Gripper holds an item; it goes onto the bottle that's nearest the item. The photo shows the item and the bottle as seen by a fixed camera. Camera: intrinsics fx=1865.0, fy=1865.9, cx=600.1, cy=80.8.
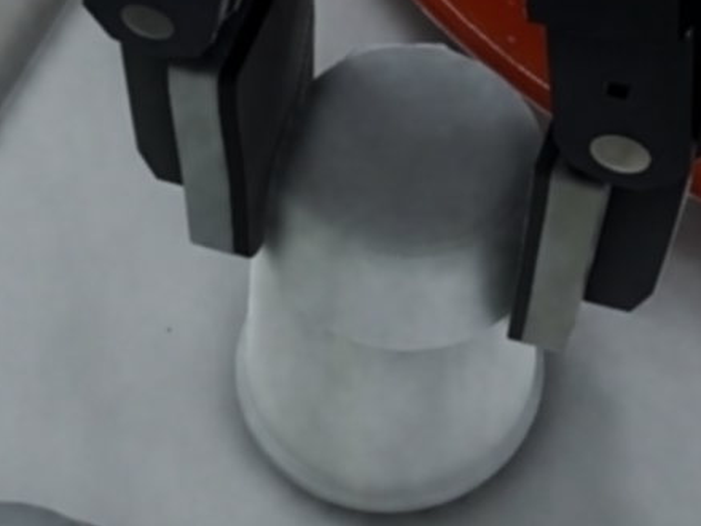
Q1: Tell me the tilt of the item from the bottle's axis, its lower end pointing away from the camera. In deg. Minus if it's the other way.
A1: 0

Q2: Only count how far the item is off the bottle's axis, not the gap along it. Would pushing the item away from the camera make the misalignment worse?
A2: No

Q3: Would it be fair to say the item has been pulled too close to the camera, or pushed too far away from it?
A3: pulled

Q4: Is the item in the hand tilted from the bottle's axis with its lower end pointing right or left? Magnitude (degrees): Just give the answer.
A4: 0°

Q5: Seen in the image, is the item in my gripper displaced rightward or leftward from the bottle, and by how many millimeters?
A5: Rightward, 1 mm

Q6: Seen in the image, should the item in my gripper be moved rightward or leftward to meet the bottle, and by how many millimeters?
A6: Leftward, 1 mm
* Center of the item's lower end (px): [407, 218]
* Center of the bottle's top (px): [404, 129]
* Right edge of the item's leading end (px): [551, 226]
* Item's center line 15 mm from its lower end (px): [412, 148]
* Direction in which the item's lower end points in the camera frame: [-0.12, 0.56, 0.82]
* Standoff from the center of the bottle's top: 4 mm
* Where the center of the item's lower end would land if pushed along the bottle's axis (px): [406, 238]
